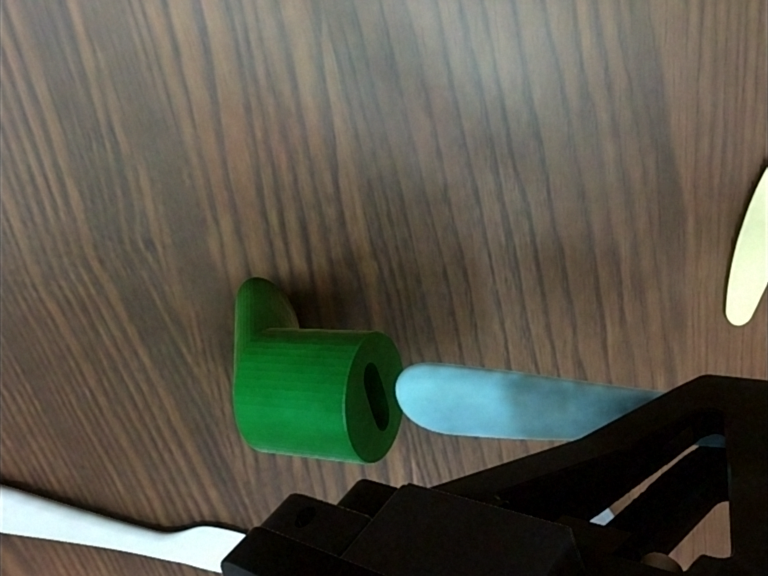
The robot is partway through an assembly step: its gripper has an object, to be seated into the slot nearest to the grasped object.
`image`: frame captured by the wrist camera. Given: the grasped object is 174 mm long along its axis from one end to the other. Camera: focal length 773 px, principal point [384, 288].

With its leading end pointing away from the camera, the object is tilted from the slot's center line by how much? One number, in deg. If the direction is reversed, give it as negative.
8

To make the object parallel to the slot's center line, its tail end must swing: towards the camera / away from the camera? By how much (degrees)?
8° away

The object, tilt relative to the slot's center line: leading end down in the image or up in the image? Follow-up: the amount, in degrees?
1° up

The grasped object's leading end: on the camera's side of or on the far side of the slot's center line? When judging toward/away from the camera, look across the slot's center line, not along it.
Camera's side

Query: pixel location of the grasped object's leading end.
[399, 395]

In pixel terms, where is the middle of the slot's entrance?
[377, 397]

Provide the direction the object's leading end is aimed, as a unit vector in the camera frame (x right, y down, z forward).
[-0.82, 0.00, 0.57]

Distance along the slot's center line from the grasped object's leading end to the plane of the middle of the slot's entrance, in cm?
1.3 cm

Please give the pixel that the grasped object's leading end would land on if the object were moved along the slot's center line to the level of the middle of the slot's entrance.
[359, 392]
